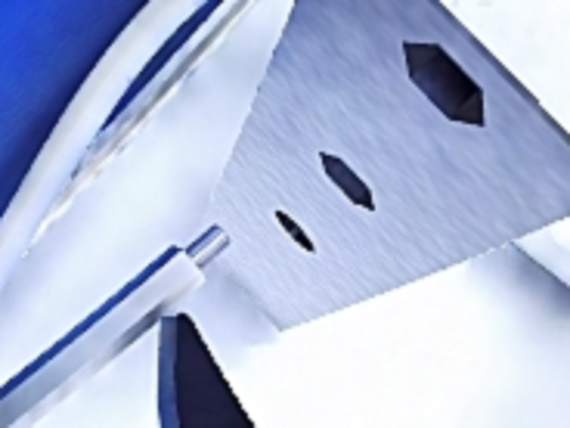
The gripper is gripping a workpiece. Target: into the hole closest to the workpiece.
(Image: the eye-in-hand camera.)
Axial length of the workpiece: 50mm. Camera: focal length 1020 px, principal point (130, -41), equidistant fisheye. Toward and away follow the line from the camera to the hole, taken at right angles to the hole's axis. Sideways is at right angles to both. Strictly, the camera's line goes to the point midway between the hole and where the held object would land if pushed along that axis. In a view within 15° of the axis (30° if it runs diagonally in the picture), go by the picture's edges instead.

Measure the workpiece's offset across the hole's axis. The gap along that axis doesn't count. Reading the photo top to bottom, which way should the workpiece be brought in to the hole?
Toward the bottom
